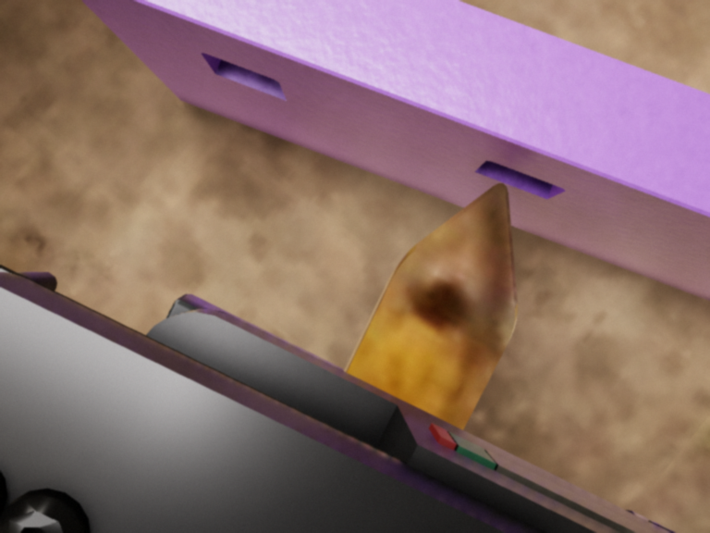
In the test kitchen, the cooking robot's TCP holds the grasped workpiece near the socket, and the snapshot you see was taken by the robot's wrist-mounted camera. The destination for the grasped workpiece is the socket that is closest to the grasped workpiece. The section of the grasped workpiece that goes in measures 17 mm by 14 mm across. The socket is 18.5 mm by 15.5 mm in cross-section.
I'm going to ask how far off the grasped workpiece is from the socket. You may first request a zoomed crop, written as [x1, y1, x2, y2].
[260, 60, 650, 450]
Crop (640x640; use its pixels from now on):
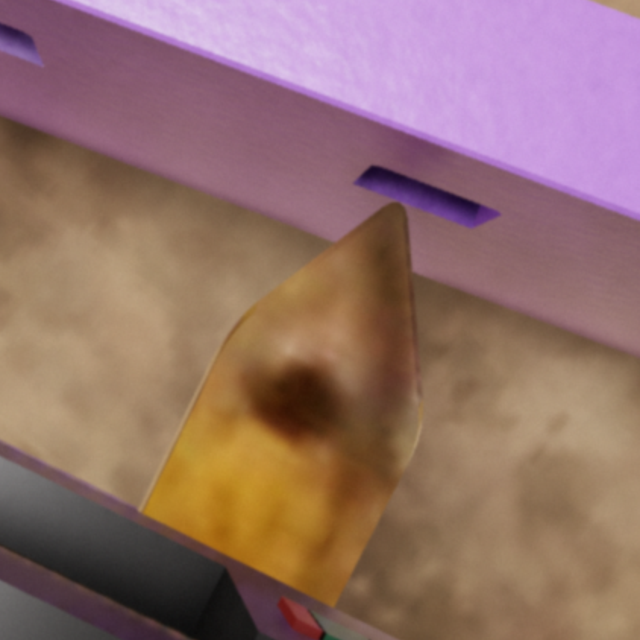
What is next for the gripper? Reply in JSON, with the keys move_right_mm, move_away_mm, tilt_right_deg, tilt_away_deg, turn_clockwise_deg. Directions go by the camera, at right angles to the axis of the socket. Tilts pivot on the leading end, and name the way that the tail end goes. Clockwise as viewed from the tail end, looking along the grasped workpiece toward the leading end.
{"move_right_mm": 3.8, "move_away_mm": -1.1, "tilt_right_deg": 4, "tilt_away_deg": 8, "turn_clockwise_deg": 0}
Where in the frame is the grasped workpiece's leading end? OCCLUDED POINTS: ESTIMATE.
(388, 214)
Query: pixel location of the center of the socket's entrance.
(424, 197)
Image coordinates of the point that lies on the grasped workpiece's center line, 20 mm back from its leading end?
(329, 340)
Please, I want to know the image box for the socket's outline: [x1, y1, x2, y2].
[352, 163, 504, 228]
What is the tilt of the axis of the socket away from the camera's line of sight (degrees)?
77
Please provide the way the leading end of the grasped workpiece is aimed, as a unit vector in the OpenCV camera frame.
[0.44, -0.89, 0.14]
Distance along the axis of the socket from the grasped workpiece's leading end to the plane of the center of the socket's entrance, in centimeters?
0.35 cm
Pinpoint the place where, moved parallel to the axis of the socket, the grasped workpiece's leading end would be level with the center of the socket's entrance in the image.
(397, 190)
